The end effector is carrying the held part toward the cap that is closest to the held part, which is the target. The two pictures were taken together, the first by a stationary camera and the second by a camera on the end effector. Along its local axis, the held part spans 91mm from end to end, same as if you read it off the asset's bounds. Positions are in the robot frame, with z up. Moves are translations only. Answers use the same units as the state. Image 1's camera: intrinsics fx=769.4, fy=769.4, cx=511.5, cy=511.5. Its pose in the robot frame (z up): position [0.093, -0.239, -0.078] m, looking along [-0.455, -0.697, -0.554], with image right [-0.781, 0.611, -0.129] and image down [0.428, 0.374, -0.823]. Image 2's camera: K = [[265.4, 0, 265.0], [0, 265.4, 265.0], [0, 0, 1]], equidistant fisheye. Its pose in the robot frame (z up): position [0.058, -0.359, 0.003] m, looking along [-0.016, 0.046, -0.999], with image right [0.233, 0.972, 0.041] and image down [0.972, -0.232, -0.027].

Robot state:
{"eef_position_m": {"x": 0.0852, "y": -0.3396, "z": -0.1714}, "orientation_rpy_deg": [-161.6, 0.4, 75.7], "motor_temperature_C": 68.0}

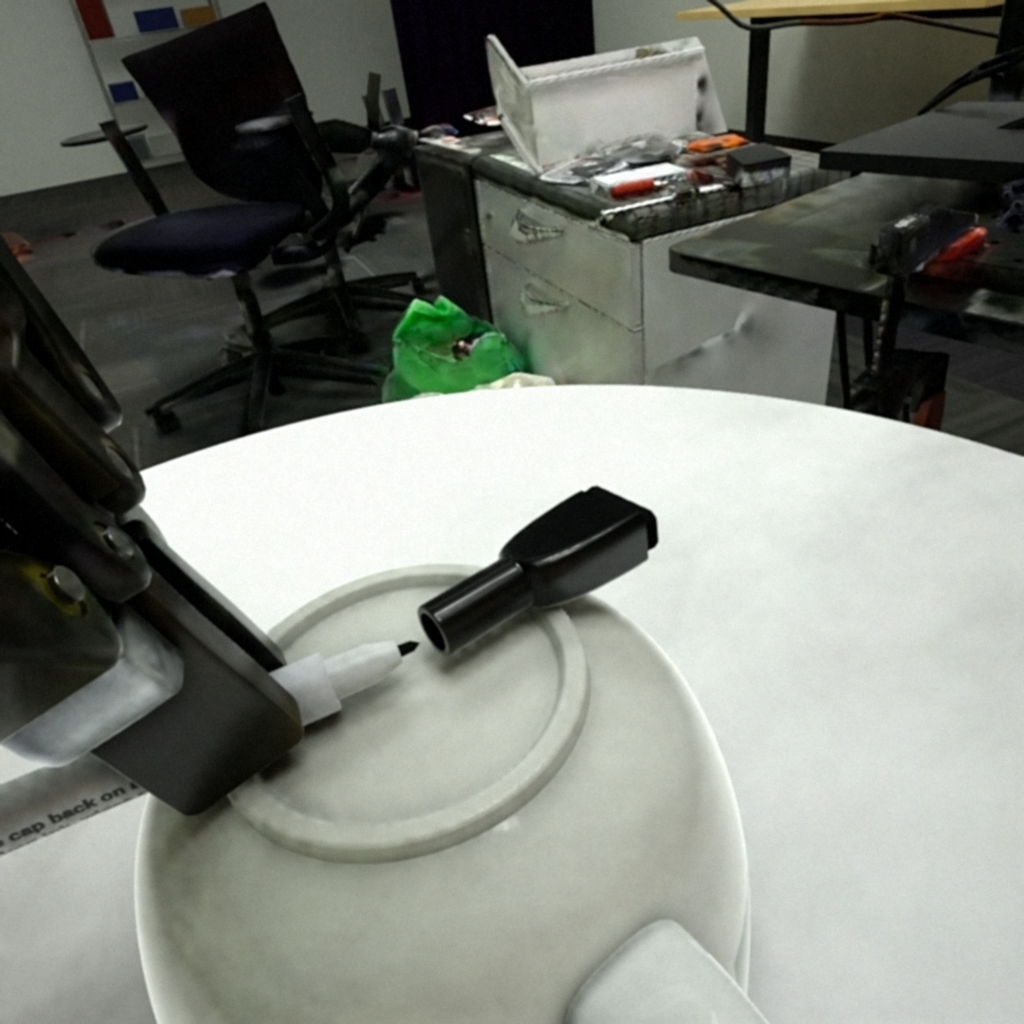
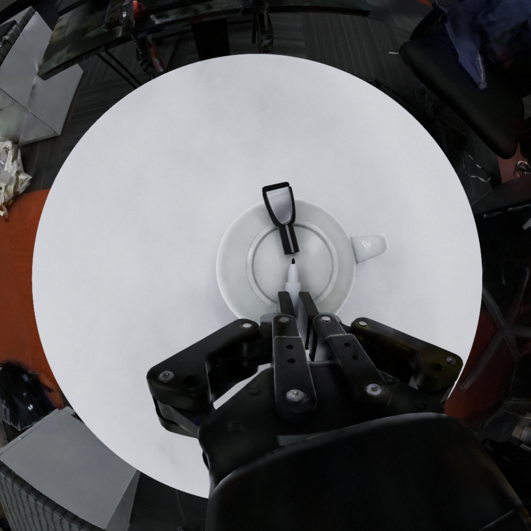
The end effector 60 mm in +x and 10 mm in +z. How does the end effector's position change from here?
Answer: {"x": 0.0600, "y": 0.0000, "z": 0.0100}
